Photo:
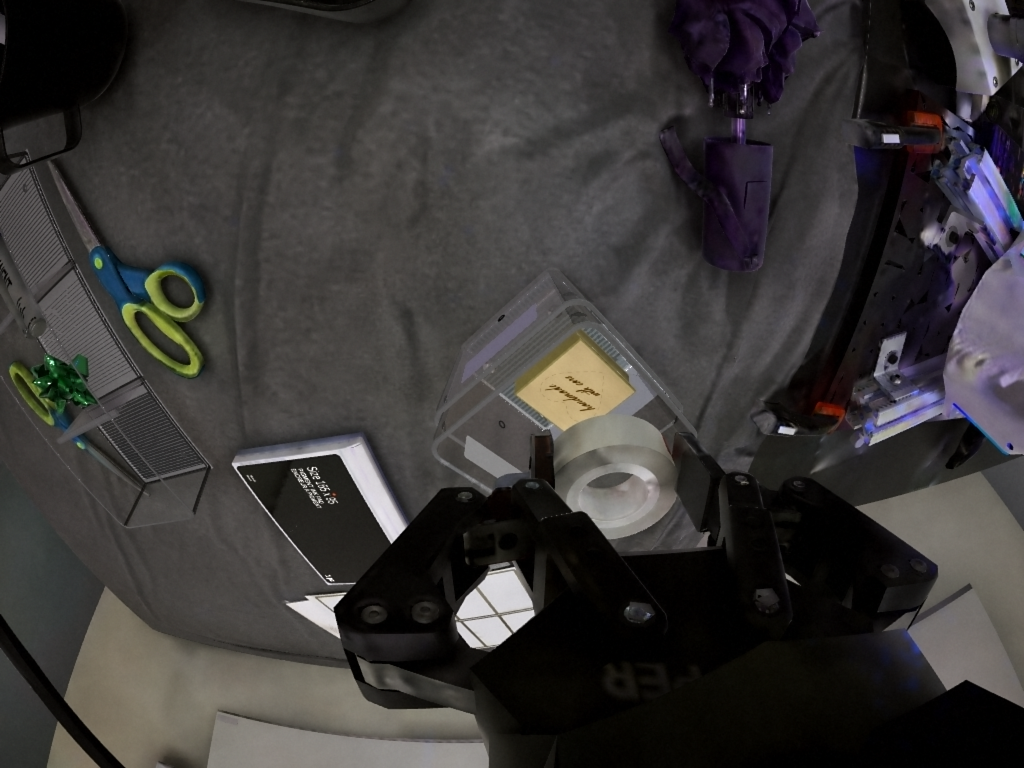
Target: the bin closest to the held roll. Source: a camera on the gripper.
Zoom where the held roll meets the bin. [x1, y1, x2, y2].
[310, 120, 850, 660]
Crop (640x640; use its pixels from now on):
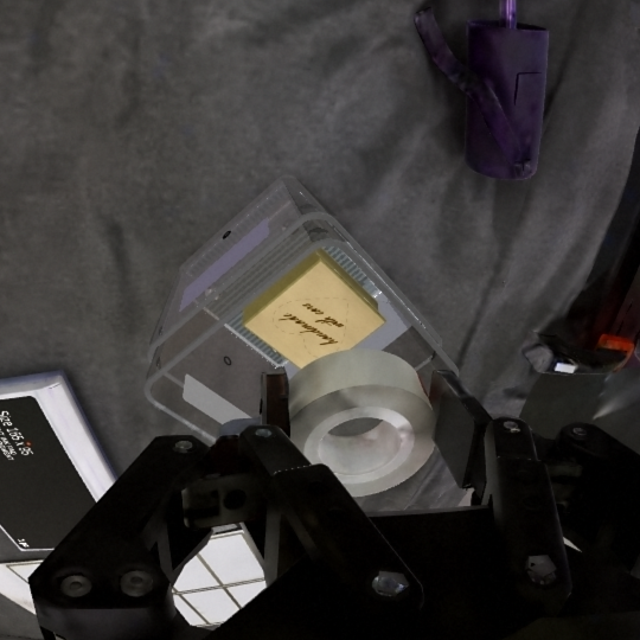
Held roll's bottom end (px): [351, 408]
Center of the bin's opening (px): [310, 387]
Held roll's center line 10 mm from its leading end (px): [355, 428]
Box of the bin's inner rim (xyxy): [141, 237, 459, 485]
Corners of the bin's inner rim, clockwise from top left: [141, 392], [330, 237], [459, 378], [294, 485]
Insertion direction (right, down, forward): [-0.07, -0.58, 0.81]
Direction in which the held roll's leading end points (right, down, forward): [0.02, -0.53, 0.85]
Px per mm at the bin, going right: 2.5
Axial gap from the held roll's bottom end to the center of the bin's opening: 26 mm
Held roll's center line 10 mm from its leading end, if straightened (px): [358, 429]
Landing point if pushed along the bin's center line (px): [336, 361]
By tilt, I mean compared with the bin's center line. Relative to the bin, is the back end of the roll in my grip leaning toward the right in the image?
No
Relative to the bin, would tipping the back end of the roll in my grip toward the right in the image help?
Yes
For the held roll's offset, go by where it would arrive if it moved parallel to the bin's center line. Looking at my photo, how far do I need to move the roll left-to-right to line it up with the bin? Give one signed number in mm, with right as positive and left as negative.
-13 mm
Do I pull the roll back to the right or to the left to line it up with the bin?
left
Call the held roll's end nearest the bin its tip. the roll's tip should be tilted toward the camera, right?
yes
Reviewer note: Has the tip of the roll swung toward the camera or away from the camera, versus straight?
The tip has swung 4.9° away from the camera.
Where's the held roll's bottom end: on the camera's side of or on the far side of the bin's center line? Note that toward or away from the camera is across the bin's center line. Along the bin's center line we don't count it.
Camera's side
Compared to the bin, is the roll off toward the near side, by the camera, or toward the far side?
Toward the near side, 10 mm.
